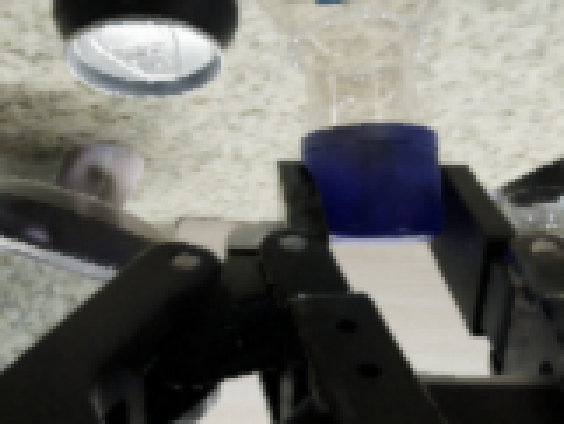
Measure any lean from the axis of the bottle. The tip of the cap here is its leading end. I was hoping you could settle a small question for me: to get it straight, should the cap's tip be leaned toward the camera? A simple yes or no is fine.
No
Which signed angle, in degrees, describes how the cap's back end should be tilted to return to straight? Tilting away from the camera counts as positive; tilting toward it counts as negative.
-10°
